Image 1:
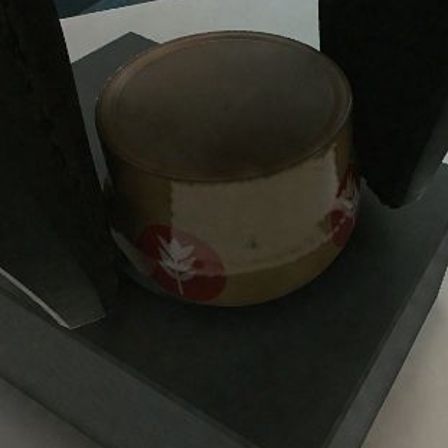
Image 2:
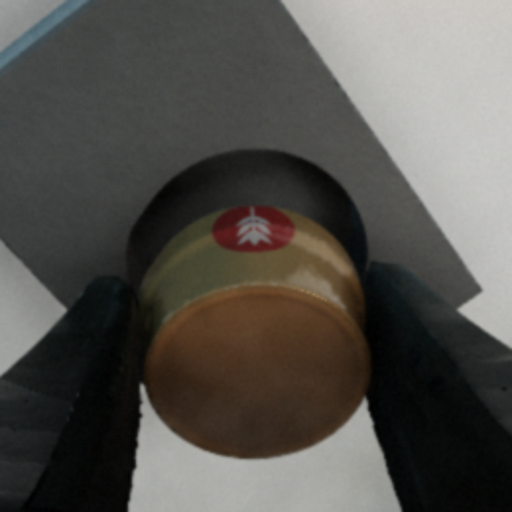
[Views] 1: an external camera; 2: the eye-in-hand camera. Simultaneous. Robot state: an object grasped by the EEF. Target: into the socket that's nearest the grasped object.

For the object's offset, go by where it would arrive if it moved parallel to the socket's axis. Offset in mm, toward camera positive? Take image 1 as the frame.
5 mm
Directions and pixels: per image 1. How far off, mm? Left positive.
-1 mm
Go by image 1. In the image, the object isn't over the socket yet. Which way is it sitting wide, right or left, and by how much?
Right, 1 mm
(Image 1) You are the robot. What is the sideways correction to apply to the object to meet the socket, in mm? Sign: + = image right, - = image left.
-1 mm
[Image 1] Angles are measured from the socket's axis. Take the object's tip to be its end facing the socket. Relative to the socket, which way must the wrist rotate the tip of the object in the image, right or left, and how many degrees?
Left, 3 degrees
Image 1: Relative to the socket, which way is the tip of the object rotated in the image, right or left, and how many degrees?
Right, 3 degrees
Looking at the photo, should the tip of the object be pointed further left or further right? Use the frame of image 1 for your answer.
It should be pointed further left.
